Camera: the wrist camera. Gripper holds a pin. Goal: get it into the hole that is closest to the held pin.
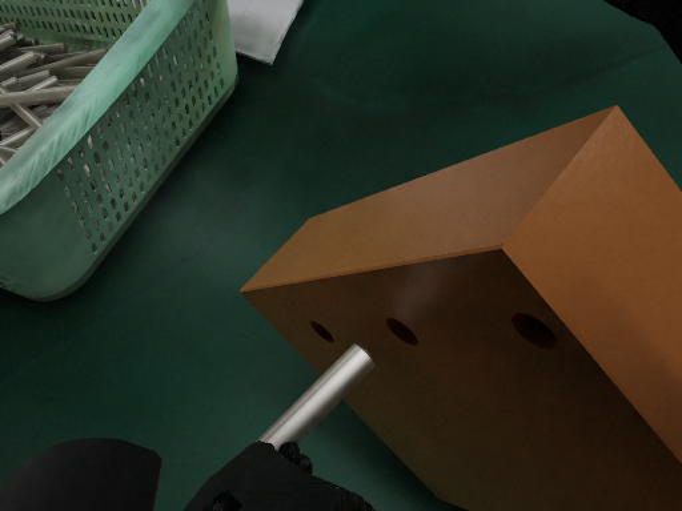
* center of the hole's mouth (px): x=401, y=331
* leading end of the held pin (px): x=366, y=352
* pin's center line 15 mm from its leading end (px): x=313, y=406
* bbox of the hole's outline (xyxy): [386, 317, 417, 345]
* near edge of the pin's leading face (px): x=367, y=350
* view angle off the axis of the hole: 70°
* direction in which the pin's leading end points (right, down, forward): [0.71, -0.68, 0.19]
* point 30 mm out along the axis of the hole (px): x=303, y=449
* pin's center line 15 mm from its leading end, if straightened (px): x=318, y=409
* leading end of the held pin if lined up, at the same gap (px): x=380, y=356
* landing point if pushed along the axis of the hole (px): x=387, y=328
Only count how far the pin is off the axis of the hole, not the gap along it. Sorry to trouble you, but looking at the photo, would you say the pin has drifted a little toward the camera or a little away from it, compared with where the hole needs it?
away
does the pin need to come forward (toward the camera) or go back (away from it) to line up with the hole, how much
forward, 4.0 mm
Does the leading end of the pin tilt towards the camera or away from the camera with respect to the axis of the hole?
towards
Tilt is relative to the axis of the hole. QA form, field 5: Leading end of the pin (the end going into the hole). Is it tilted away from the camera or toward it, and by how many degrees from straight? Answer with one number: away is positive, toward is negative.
-10°
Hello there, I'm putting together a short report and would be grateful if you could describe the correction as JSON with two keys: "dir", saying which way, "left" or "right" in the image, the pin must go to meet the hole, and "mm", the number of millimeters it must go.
{"dir": "right", "mm": 2.7}
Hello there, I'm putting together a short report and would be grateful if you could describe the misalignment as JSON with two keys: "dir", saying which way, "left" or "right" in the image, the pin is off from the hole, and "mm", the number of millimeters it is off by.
{"dir": "left", "mm": 2.7}
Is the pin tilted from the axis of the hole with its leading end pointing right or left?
right
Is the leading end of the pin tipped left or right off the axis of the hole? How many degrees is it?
5° right
